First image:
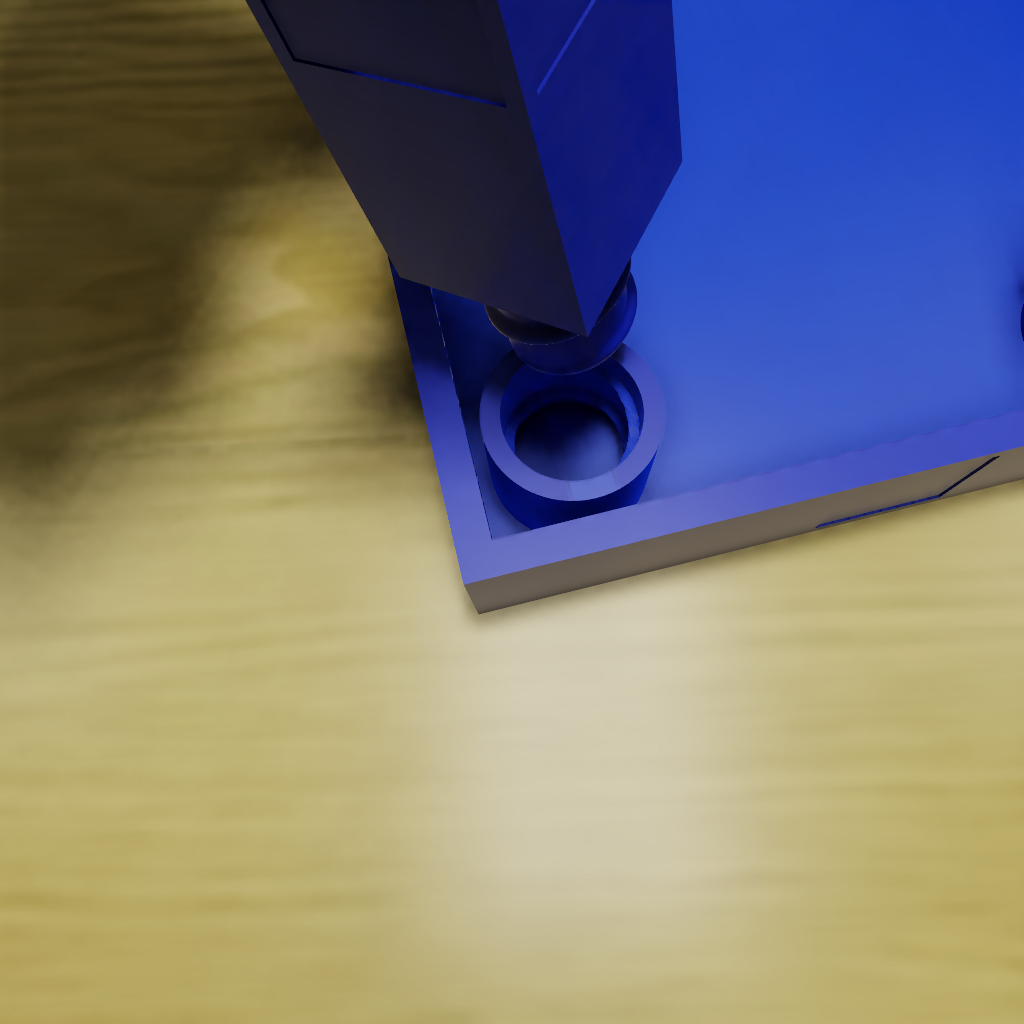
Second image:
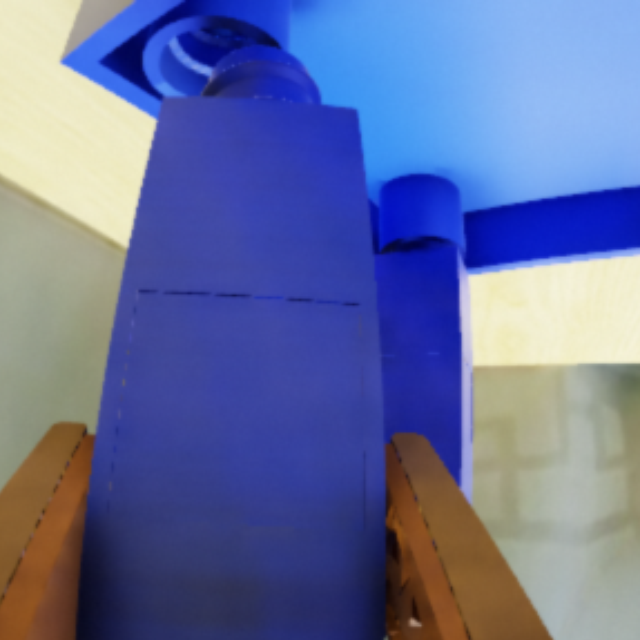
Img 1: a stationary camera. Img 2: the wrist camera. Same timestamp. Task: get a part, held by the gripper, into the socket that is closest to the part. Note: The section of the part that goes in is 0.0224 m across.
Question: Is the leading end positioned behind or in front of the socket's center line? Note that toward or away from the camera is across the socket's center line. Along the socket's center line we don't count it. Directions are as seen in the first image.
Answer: behind

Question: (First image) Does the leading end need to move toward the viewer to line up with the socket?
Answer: yes

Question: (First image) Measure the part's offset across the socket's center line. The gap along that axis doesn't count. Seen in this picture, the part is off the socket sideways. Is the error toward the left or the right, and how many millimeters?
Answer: Toward the left, 1.0 mm

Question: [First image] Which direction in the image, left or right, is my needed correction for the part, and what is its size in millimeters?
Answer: Right, 1.0 mm

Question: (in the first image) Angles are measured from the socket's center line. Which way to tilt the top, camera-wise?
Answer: Toward the camera.

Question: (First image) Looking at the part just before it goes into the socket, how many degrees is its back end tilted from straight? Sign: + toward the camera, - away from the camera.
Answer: -6°

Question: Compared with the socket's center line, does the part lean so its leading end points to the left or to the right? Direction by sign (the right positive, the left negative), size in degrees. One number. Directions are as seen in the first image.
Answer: +11

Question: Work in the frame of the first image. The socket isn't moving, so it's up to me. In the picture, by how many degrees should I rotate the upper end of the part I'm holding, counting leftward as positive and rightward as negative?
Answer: -11°
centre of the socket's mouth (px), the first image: [571, 412]
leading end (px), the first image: [569, 324]
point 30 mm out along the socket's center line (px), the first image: [576, 327]
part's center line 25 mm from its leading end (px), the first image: [539, 221]
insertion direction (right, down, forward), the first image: [0.04, 0.28, 0.96]
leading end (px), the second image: [260, 84]
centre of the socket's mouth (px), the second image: [215, 67]
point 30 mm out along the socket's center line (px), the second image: [200, 177]
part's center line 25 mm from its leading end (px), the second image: [254, 166]
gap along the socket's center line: 9.7 mm
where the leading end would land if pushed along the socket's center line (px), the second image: [262, 53]
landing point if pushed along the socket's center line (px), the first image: [568, 351]
